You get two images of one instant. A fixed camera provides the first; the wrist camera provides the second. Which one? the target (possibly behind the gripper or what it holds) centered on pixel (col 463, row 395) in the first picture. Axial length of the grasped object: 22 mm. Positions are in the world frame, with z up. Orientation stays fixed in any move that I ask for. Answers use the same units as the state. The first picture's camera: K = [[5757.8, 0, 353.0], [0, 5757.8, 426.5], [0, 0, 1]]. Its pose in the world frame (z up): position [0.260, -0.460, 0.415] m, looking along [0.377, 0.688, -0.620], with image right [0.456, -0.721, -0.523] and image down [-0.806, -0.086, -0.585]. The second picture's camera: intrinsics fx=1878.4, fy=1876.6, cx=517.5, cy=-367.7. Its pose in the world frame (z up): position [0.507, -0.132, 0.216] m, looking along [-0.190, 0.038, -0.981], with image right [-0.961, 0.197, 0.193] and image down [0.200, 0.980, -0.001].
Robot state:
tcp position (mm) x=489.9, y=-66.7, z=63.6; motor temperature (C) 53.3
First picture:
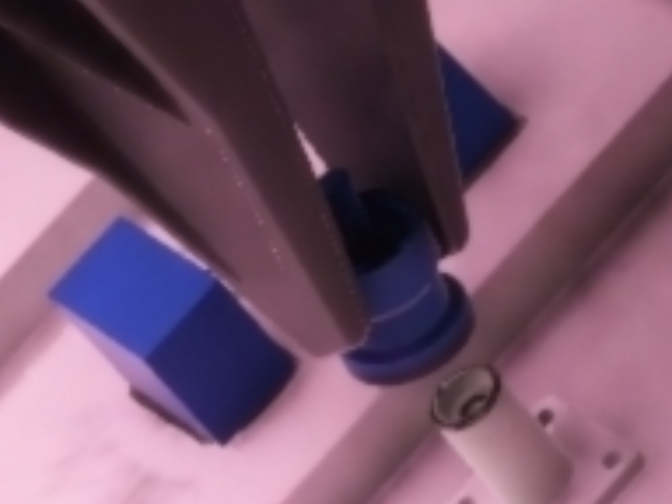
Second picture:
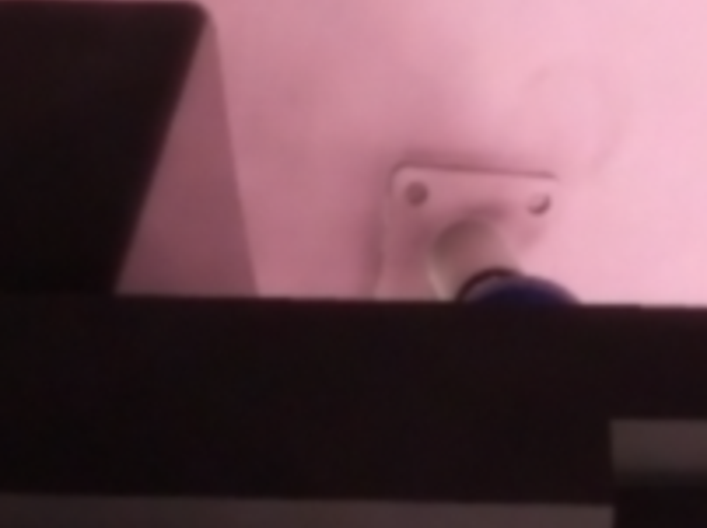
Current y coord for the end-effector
-66.7 mm
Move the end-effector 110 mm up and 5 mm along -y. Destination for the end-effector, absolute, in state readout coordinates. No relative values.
x=489.9, y=-71.7, z=173.6
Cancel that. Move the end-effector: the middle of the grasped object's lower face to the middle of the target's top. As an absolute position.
x=490.1, y=-67.0, z=53.9
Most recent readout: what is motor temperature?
53.3 C
